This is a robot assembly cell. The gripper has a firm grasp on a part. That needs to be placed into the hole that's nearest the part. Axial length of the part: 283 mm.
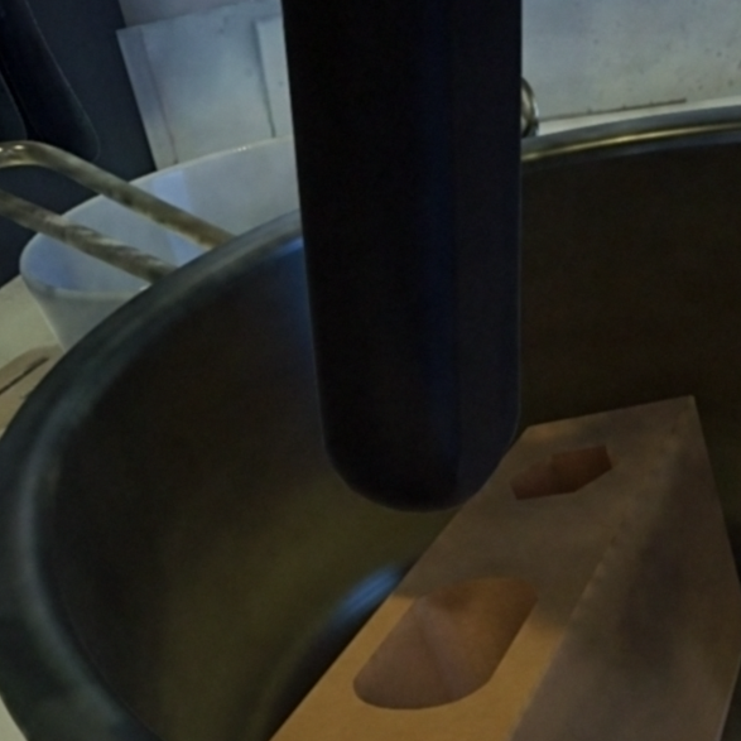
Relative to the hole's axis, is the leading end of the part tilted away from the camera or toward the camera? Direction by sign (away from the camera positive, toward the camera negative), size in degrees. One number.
2

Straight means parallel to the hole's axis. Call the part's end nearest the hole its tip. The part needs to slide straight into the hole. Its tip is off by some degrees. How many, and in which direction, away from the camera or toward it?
2 degrees, away from the camera.

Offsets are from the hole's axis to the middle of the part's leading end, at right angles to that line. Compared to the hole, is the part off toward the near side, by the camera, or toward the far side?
Toward the far side, 8.7 mm.

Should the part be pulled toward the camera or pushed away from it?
pulled

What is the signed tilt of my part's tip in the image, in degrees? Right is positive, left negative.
-16°
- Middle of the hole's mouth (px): (446, 637)
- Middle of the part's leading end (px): (427, 506)
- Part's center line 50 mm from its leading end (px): (400, 106)
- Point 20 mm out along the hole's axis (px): (395, 513)
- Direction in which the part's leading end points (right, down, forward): [0.12, 0.90, 0.41]
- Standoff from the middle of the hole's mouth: 16.0 mm
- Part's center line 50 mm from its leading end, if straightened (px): (284, 142)
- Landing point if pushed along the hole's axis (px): (464, 599)
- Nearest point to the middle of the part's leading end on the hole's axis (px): (406, 540)
